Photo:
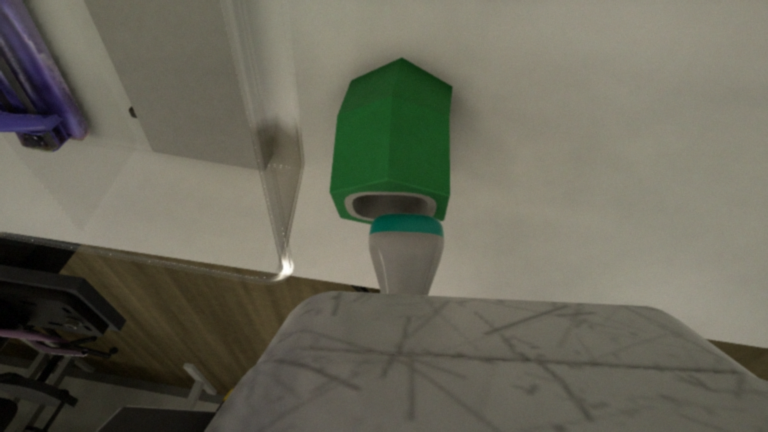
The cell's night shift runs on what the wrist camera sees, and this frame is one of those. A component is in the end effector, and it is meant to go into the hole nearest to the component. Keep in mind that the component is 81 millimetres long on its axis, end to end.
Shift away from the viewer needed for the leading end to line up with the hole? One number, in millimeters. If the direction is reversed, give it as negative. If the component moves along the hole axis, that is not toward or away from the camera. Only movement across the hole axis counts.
2.0
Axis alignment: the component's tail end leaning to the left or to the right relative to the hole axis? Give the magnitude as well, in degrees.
1° left
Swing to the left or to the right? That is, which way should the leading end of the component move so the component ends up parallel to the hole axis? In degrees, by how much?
1° left
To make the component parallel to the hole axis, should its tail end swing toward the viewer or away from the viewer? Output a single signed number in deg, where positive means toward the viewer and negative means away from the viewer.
-1
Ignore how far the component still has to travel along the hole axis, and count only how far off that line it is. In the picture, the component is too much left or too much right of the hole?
Too much right
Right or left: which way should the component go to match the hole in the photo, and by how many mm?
Left, 6.4 mm
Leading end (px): [407, 219]
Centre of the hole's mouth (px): [390, 208]
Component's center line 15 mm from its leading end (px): [405, 259]
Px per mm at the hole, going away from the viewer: 1.0
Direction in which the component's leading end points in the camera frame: [0.06, -0.93, 0.37]
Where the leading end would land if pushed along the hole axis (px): [407, 206]
